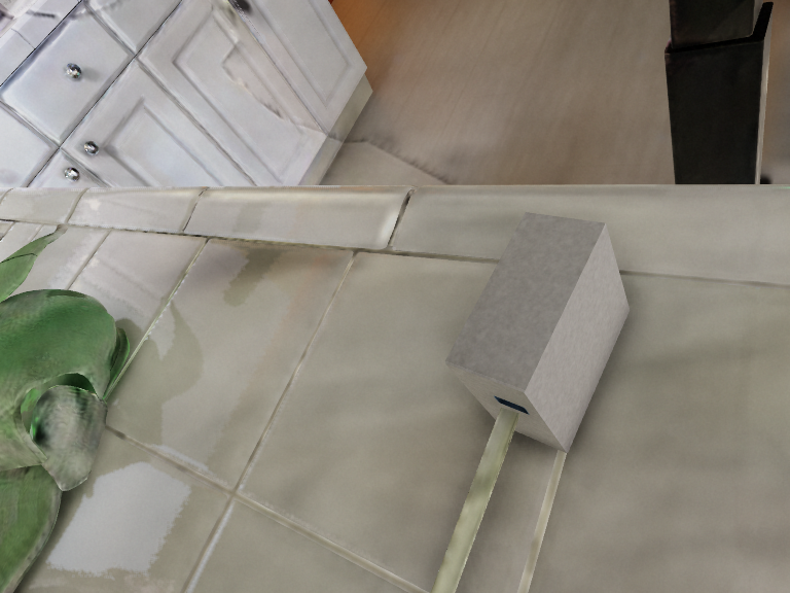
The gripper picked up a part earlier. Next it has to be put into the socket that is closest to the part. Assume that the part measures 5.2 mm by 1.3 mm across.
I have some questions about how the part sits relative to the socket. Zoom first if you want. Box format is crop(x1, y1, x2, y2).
crop(400, 370, 580, 550)
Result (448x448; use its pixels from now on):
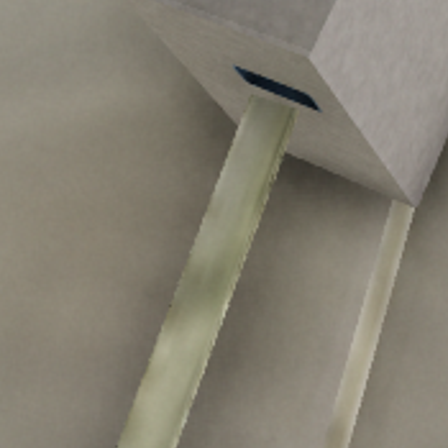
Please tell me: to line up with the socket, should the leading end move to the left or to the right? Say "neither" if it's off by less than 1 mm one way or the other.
neither
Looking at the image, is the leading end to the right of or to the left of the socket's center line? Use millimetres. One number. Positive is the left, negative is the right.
-0.5
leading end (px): (275, 102)
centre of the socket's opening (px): (276, 88)
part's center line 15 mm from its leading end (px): (222, 241)
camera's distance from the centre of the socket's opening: 14.5 cm
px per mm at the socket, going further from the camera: 2.2
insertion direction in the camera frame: [0.49, -0.82, 0.29]
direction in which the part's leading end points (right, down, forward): [0.41, -0.86, 0.30]
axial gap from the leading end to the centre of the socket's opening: 1.4 mm
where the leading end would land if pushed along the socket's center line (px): (281, 90)
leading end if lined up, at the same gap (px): (270, 100)
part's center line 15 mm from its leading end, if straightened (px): (210, 235)
